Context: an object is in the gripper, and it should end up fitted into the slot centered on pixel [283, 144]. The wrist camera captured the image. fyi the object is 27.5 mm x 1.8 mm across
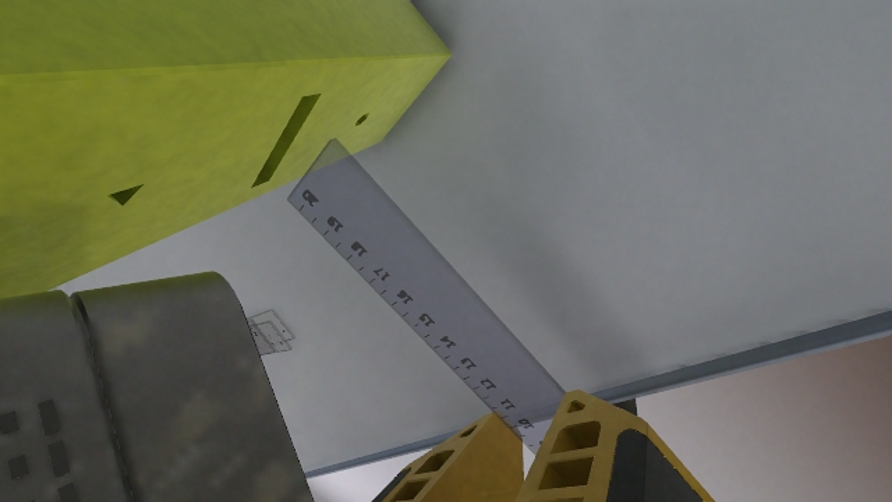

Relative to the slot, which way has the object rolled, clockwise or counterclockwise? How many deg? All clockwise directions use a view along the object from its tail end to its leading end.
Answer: 1 degree clockwise
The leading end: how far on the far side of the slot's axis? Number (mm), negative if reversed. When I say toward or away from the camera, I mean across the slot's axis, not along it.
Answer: 12
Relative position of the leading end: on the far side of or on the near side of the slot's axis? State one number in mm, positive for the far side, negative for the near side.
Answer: 12
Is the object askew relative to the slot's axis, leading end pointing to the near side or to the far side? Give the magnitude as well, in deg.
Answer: 1 degree to the near side
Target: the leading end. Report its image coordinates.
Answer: [308, 170]
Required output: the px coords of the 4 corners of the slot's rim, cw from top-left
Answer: [302, 96], [321, 93], [269, 180], [250, 188]
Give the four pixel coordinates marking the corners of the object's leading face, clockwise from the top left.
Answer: [330, 138], [335, 136], [290, 197], [286, 199]
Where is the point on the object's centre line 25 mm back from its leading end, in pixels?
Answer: [371, 237]
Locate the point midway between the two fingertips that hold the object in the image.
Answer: [540, 412]
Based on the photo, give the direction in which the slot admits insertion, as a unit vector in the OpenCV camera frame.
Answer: [-0.67, -0.73, -0.15]
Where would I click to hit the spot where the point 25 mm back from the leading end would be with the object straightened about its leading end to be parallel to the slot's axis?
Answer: [371, 237]
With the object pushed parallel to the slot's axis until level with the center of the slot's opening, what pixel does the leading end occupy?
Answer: [296, 156]
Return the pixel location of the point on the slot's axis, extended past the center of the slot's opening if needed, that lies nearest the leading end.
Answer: [298, 160]
